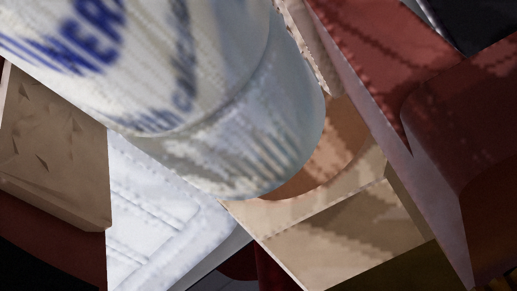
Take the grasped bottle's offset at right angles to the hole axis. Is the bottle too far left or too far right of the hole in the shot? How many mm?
Left, 9.2 mm
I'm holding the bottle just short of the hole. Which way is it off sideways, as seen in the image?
Left.
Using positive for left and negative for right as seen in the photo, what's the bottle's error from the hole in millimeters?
+9.2 mm
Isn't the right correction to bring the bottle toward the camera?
No
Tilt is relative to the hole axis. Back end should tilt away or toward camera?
away
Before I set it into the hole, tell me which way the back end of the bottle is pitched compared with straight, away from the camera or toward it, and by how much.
Toward the camera by 23°
